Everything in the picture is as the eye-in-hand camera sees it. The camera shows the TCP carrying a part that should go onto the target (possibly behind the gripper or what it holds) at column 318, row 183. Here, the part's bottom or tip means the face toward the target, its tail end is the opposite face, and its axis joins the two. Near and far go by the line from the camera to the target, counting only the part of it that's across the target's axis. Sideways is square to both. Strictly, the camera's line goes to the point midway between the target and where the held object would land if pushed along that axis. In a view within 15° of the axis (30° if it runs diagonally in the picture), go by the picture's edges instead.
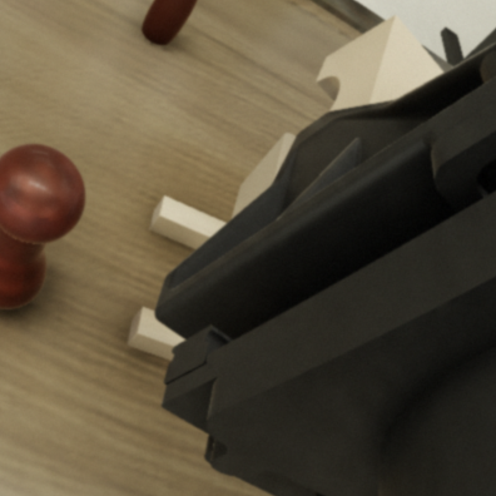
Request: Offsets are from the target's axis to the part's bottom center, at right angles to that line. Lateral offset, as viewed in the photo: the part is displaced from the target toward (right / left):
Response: Left
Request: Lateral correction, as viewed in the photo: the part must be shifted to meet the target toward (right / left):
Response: Right
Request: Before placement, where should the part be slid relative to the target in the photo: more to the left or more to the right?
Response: It should be slid more to the right.
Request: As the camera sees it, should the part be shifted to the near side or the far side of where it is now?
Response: the near side
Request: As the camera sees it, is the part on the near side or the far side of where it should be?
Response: the far side
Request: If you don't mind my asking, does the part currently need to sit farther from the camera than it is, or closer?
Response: closer
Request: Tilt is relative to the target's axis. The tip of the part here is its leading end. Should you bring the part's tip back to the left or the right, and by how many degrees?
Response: The right, 15°
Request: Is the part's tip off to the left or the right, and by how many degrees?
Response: The left, 15°
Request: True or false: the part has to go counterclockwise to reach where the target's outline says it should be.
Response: True.
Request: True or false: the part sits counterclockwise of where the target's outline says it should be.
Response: False.
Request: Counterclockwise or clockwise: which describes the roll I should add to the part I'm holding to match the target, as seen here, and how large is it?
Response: Counterclockwise, 4°.
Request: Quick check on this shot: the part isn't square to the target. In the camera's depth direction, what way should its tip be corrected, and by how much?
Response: Toward the camera, 2°
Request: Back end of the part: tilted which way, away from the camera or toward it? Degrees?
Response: Toward the camera, 2°
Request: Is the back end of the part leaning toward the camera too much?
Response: Yes
